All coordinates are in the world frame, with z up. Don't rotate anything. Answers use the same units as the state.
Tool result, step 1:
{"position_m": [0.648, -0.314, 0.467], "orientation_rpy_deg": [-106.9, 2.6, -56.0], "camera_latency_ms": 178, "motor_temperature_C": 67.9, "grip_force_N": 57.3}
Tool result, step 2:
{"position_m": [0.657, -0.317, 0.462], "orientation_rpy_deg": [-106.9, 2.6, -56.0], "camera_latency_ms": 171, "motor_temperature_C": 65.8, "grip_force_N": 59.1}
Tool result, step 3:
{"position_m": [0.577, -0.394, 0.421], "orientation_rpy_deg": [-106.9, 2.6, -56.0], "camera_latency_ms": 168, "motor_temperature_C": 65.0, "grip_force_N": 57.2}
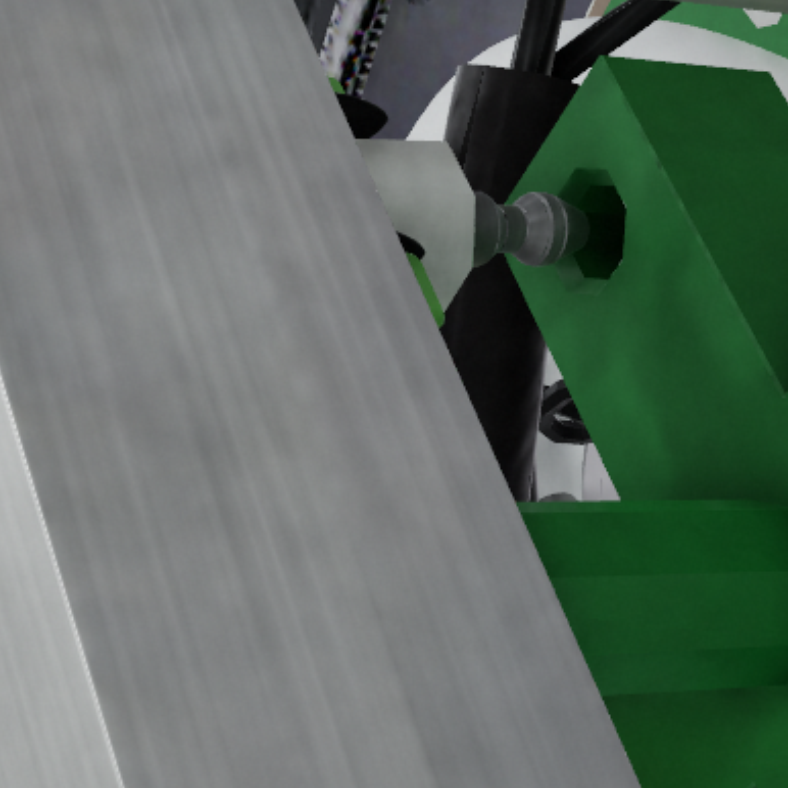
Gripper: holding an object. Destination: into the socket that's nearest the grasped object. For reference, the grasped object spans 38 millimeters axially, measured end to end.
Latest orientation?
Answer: [-106.9, 2.6, -56.0]
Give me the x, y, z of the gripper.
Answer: [0.577, -0.394, 0.421]
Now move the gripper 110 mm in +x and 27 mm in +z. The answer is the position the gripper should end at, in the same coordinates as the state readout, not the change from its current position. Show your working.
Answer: Now at [0.577, -0.394, 0.421]
Move by [0.110, 0.000, 0.027]
x: 0.577 + 0.110 = 0.687
y: -0.394 + 0.000 = -0.394
z: 0.421 + 0.027 = 0.448
Final answer: [0.687, -0.394, 0.448]
